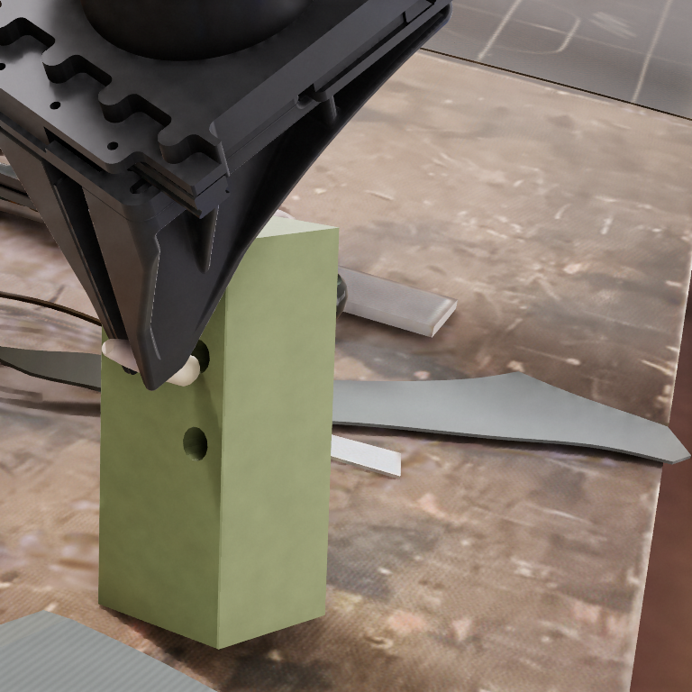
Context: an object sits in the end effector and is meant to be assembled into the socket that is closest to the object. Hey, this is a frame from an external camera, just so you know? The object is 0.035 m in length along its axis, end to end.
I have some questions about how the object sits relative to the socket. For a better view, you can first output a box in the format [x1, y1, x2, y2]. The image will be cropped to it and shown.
[60, 310, 230, 480]
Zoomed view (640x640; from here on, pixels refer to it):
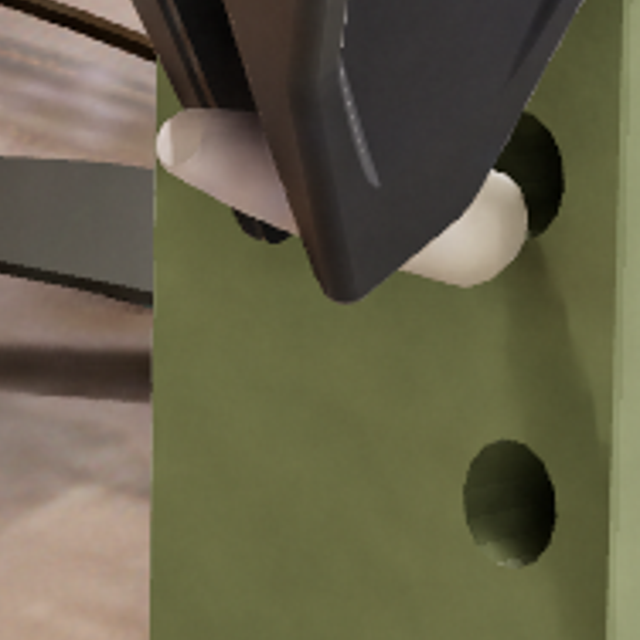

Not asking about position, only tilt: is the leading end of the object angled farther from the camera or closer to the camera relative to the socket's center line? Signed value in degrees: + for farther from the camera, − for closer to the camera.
13

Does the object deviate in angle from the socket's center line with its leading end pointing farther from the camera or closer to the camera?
Farther

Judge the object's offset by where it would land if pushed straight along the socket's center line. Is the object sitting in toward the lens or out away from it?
out

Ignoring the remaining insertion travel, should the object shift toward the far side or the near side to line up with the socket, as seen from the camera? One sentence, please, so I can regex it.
It should shift toward the near side.

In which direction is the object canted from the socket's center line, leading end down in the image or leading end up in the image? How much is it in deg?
Down, 17°

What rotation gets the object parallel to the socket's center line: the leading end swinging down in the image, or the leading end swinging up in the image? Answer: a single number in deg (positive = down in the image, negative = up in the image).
-17

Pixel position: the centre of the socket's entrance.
(517, 175)

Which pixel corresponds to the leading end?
(491, 231)

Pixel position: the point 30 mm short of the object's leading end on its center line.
(221, 149)

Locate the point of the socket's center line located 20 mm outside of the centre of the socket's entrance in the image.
(300, 214)

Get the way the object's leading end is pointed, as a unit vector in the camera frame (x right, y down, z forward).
[0.53, 0.19, 0.82]

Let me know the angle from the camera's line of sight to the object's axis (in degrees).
38°

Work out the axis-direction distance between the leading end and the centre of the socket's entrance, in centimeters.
0.14 cm

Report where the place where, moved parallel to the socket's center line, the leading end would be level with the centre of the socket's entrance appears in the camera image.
(505, 229)

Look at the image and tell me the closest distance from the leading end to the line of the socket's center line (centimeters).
0.41 cm

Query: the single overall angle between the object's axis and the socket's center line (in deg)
21°
